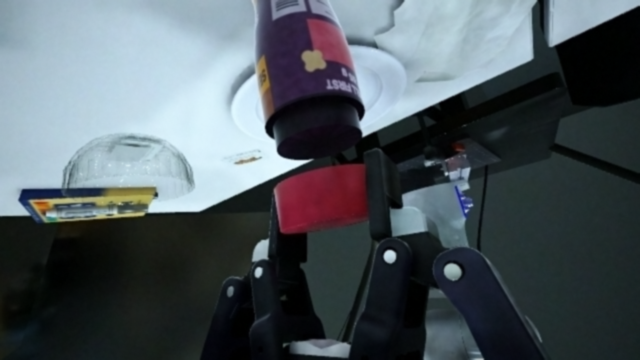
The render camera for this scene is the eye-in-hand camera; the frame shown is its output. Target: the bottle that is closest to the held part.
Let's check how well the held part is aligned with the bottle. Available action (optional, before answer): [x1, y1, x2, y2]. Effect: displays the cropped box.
[240, 100, 400, 260]
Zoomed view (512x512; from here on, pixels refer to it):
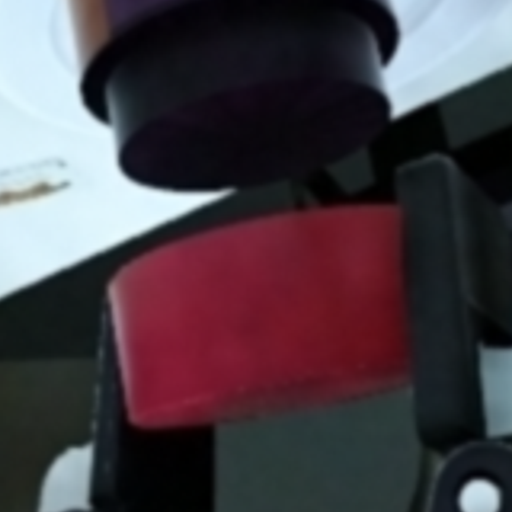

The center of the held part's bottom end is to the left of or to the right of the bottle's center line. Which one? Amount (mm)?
0 mm

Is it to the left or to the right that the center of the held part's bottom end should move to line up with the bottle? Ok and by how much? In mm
0 mm

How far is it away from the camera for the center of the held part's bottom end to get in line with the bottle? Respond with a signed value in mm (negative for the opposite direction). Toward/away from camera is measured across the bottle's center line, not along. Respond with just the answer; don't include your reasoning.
0

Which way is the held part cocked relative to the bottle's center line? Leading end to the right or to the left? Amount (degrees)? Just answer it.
Right, 1°
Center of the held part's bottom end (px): x=277, y=261
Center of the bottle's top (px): x=255, y=143
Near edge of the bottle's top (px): x=244, y=84
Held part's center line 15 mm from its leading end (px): x=297, y=362
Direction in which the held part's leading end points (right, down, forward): [-0.18, -0.95, 0.24]
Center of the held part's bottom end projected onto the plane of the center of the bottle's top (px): x=253, y=144
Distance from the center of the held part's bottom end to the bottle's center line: 1 mm
